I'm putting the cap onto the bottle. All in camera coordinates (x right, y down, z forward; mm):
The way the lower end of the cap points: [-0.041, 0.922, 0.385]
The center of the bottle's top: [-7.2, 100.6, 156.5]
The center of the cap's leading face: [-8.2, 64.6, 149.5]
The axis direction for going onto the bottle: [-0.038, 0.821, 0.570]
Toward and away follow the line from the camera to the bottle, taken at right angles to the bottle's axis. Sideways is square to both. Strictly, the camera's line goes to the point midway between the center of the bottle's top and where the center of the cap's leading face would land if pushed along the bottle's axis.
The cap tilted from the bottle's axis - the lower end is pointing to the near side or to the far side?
Near side
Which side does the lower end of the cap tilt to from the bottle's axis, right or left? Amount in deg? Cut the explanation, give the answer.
0 deg
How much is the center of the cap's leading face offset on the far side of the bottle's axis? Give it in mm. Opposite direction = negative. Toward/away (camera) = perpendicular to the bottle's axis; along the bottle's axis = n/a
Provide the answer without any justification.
15
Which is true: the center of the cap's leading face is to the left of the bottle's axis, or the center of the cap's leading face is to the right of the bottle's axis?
Left
